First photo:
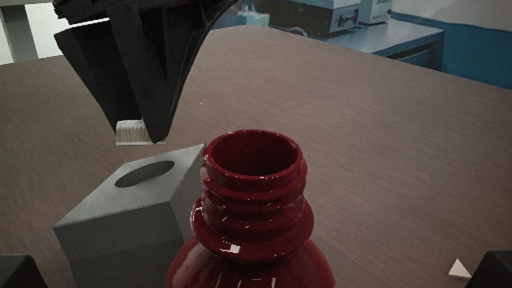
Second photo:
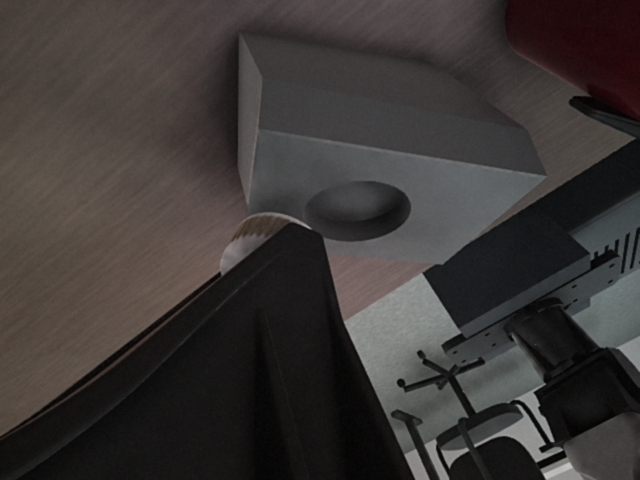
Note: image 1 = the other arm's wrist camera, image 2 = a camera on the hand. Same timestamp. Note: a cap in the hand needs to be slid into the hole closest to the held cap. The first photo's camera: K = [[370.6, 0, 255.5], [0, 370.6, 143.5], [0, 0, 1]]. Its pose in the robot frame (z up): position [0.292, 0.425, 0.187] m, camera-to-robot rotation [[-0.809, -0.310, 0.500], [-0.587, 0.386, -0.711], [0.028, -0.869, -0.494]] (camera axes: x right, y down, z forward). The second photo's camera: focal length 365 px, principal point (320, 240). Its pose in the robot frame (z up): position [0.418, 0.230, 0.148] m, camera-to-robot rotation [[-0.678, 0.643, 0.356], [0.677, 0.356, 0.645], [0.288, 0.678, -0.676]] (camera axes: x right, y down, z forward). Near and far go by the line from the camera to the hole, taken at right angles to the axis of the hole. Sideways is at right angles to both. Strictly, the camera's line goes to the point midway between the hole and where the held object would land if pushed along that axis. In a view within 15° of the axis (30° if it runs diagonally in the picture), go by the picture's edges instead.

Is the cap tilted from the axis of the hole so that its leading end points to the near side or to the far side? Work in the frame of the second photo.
far side
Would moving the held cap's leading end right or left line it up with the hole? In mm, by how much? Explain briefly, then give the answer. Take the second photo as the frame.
Leading end at (281, 248), hole at (356, 215)
Gap along the axis ≈ 11.7 mm
Pushed straight in, it lands at (282, 218)
Its miss has a component of 74.4 px left
Scale that way ≈ 2.97 px/mm
Offset = 74.4 / 2.97 = 25.1 mm
Final answer: 25.1 mm right
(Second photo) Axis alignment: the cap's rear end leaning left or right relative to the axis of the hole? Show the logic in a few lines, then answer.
Leading end at (281, 248)
10 mm back along its center line: (270, 271)
If it were straight, that would be at (280, 277)
The difference has a component of 8.2 px left
At about 3.27 px/mm, that's 8.2 / 3.27 = 2.5 mm
Its rear end leans asin(2.5 / 10) = 14° that way, so its leading end points right
Final answer: left
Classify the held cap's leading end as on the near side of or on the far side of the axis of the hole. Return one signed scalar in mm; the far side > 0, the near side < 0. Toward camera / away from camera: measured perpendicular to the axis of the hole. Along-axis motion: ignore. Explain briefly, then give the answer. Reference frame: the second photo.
The second photo: leading end at (281, 248), hole at (356, 215)
The first photo: leading end at (141, 145), hole at (145, 173)
Let g be the gap along the axis, d the offset away from the second photo's camera, and s the offset to the right in the second photo
s ≈ -25.1 mm
In the second photo it looks 8.6 mm out along the axis: 0.83 g + 0.55 d + 0.07 s = 8.6
In the first photo it looks 4.2 mm across the axis (right is positive): -0.98 d - 0.21 s = 4.2
Solving: g = 11.8 mm, d = 1.1 mm
Final answer: +1.1
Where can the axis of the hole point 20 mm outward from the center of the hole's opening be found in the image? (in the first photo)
(132, 141)
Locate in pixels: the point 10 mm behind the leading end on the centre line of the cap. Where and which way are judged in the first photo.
(141, 129)
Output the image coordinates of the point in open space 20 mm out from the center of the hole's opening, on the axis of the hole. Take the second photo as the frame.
(361, 268)
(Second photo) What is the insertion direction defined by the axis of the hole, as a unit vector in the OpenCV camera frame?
[-0.02, -0.87, 0.50]
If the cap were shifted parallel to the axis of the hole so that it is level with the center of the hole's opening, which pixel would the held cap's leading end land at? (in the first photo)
(147, 161)
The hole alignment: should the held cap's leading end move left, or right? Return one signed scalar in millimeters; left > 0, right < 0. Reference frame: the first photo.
+3.9
